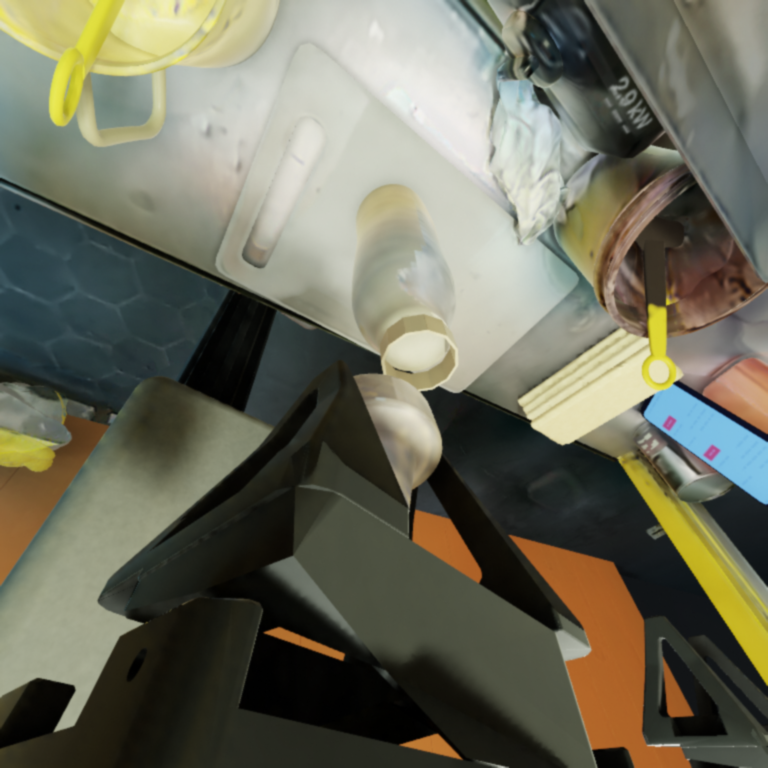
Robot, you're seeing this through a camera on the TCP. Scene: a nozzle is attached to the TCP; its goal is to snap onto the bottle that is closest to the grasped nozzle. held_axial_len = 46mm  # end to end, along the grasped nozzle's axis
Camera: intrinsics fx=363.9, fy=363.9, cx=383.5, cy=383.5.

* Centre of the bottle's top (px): (420, 363)
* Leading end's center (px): (372, 423)
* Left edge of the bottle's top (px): (381, 368)
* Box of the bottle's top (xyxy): [382, 330, 457, 391]
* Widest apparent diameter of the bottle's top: 77 px
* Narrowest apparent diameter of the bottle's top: 60 px
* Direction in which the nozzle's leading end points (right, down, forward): [-0.09, -0.52, 0.85]
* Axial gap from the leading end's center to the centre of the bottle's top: 52 mm
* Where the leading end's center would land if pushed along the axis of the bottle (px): (368, 341)
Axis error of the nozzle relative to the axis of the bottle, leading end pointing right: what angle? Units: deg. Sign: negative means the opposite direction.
-3
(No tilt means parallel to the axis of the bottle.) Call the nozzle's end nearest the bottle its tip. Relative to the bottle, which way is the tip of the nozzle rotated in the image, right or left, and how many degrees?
Left, 3 degrees
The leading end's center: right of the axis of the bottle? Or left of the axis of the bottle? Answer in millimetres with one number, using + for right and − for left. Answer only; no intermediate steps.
-23
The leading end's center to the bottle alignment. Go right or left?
Right
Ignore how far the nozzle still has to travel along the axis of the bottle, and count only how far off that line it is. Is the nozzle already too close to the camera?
Yes
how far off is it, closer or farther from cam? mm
closer, 17 mm
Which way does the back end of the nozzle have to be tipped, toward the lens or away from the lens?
Away from the lens
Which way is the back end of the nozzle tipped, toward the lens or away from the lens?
Toward the lens
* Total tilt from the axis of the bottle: 10°
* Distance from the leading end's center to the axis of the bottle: 29 mm
